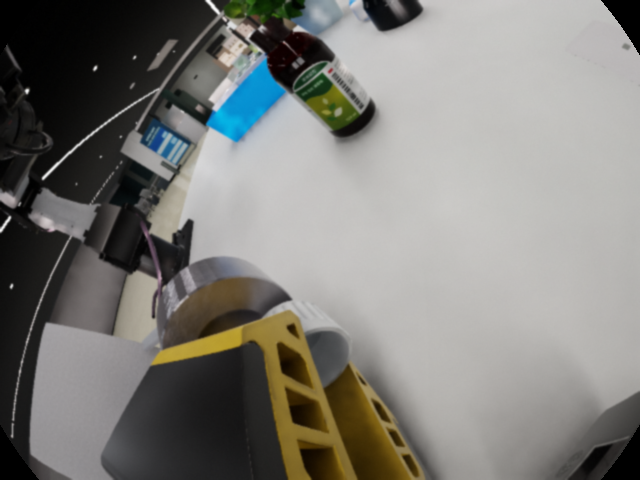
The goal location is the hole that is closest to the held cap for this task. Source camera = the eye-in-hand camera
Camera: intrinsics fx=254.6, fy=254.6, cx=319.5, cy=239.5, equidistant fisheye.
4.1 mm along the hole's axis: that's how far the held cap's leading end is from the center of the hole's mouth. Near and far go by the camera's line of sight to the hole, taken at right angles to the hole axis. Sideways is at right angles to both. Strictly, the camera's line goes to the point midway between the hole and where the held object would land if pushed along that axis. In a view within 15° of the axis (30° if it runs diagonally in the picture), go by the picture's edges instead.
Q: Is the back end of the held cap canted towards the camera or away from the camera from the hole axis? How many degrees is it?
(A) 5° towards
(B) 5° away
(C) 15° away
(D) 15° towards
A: A

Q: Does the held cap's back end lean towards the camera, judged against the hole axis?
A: Yes

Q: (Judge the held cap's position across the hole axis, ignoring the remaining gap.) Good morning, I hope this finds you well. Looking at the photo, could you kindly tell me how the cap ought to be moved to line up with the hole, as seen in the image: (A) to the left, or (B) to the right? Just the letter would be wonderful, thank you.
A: A

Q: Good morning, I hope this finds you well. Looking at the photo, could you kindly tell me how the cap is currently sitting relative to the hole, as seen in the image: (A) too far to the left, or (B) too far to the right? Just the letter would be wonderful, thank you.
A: B

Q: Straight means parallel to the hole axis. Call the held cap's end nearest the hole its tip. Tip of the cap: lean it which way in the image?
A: Left

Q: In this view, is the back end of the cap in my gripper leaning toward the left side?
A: Yes
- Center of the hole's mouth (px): (236, 345)
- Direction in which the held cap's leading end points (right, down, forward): [-0.47, -0.25, 0.85]
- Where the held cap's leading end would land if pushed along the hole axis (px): (284, 326)
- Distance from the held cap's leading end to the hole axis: 21 mm
